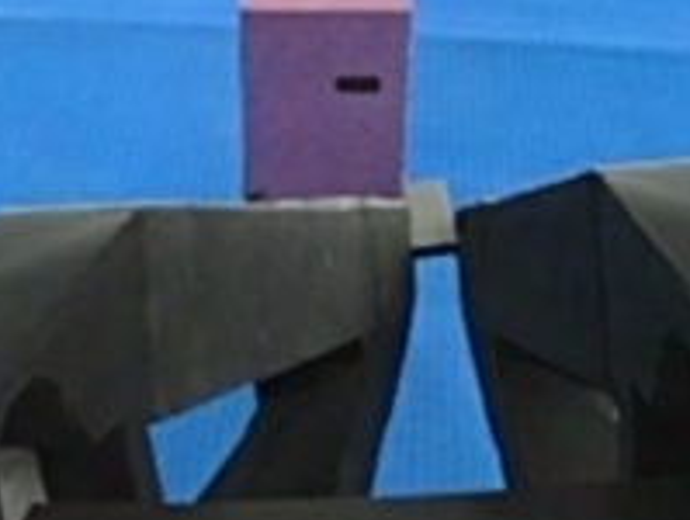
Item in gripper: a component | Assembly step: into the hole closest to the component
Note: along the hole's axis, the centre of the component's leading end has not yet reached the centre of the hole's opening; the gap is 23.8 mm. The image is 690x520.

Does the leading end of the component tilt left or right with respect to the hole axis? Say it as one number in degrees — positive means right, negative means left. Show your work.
Leading end at [422, 188]
10 mm back along its center line: [431, 235]
If it were straight, that would be at [430, 237]
The difference has a component of 1.0 px right
At about 9.47 px/mm, that's 1.0 / 9.47 = 0.1 mm
Its tail end leans asin(0.1 / 10) = 1° that way, so its leading end points left
=> -1
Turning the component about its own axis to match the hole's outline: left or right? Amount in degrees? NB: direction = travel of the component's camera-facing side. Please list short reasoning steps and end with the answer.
Across its leading end, its midline runs from [400, 190] to [444, 185]
Matched to the hole, that would run from [400, 188] to [444, 188]
So it's rolled about 8° left
=> 8 degrees right
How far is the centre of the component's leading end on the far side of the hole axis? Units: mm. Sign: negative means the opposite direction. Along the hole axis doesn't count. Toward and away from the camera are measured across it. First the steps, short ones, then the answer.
Leading end at [422, 188], hole at [358, 84]
Gap along the axis ≈ 23.8 mm
Pushed straight in, it lands at [406, 93]
Its miss has a component of 14.8 px to the far side
Scale that way ≈ 6.89 px/mm
Offset = 14.8 / 6.89 = 2.1 mm
=> +2.1
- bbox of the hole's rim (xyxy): [336, 76, 379, 92]
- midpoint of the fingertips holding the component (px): [432, 244]
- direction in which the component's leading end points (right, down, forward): [-0.09, -0.47, 0.87]
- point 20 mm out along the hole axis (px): [365, 162]
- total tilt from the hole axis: 1 degree
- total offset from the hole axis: 6.4 mm
